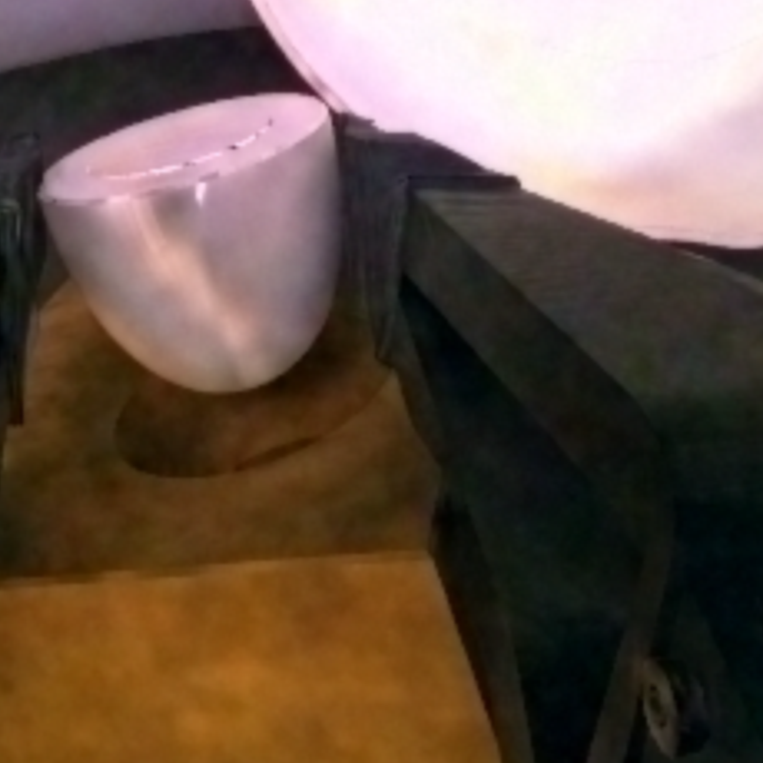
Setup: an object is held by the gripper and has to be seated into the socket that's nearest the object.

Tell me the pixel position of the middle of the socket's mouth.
(251, 387)
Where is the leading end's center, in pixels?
(247, 377)
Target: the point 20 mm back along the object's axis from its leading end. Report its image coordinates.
(203, 225)
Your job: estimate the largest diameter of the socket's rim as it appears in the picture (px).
297 px
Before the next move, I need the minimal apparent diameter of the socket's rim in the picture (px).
136 px
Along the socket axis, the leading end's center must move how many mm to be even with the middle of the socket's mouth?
2.1 mm
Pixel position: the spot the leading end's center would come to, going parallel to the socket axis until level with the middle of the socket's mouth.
(253, 392)
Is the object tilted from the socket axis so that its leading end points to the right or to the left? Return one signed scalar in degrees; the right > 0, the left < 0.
-4
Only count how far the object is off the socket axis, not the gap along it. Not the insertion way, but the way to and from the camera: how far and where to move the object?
1.5 mm farther from the camera
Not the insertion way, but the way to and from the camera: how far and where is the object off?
1.5 mm too close to the camera
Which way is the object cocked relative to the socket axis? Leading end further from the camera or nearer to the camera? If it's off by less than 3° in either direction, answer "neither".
neither
